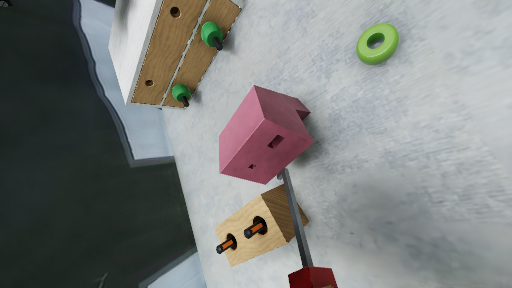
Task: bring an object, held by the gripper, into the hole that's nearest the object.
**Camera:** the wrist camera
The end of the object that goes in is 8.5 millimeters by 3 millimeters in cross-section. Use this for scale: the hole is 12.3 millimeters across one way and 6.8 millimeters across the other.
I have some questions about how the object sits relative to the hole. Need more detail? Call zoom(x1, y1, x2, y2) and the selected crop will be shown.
zoom(240, 120, 370, 250)
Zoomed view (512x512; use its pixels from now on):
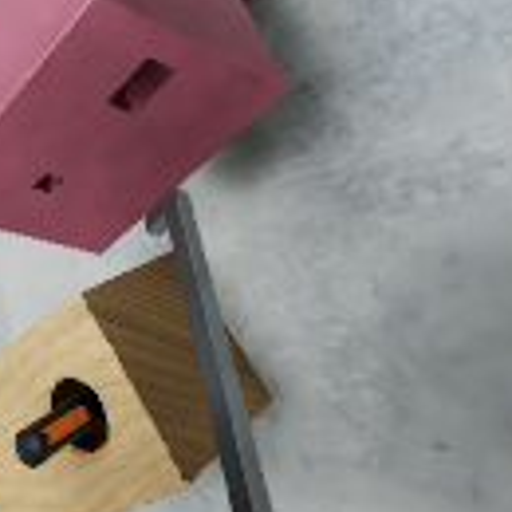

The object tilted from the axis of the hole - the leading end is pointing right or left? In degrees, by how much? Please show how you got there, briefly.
Leading end at [165, 204]
30 mm back along its center line: [209, 399]
If it were straight, that would be at [229, 403]
The difference has a component of 17.3 px left
At about 8.3 px/mm, that's 17.3 / 8.3 = 2.1 mm
Its back end leans asin(2.1 / 30) = 4° that way, so its leading end points right
So: right, 4°

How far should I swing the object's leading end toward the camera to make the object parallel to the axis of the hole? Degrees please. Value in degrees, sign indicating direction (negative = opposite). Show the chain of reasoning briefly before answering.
Leading end at [165, 204]
30 mm back along its center line: [209, 399]
If it were straight, that would be at [229, 403]
The difference has a component of 7.4 px toward the camera
At about 2.91 px/mm, that's 7.4 / 2.91 = 2.5 mm
Its back end leans asin(2.5 / 30) = 5° that way, so its leading end points away from the camera
So: +5

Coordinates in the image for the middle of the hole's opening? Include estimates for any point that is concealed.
[140, 86]

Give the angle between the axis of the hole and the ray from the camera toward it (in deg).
47°

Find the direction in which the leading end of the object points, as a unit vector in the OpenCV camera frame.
[-0.07, -0.66, 0.75]

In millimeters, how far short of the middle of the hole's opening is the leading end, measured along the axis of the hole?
25.5 mm

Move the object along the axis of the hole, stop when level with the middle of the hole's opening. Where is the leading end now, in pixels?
[128, 89]

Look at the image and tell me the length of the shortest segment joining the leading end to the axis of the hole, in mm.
2.3 mm
